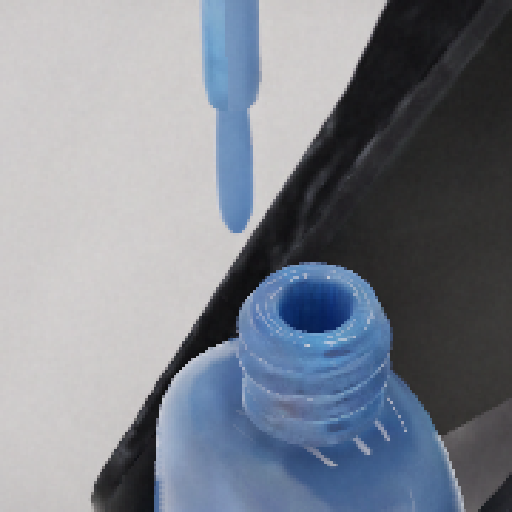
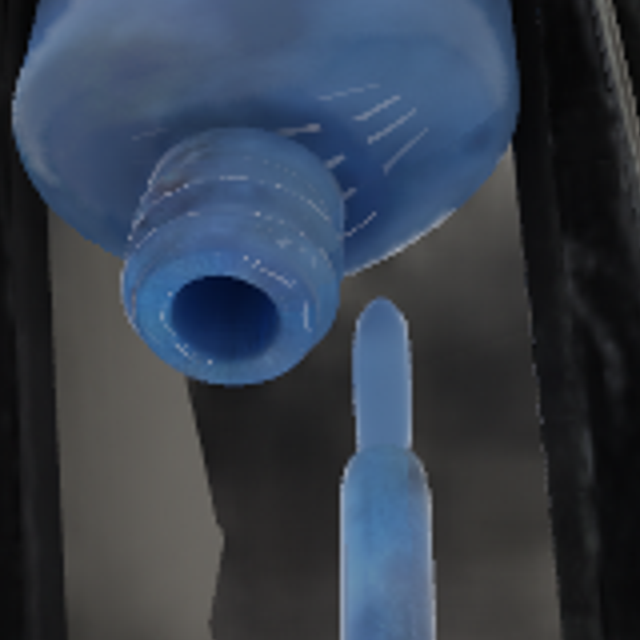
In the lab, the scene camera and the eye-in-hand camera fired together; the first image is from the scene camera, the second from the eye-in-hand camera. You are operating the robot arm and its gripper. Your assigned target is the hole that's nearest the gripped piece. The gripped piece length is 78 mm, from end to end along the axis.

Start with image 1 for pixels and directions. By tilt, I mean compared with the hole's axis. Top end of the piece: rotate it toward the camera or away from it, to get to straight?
Toward
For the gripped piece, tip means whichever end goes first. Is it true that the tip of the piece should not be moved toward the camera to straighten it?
Yes
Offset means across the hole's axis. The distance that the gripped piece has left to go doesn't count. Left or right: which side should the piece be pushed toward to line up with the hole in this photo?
right
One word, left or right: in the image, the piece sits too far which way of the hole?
left
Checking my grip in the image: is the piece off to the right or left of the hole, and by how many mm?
Left, 6.6 mm
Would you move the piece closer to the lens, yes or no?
Yes
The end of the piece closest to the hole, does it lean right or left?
It leans right.
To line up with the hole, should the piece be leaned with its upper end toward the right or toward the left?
Its upper end should be leaned toward the right.
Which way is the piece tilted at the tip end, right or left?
Right
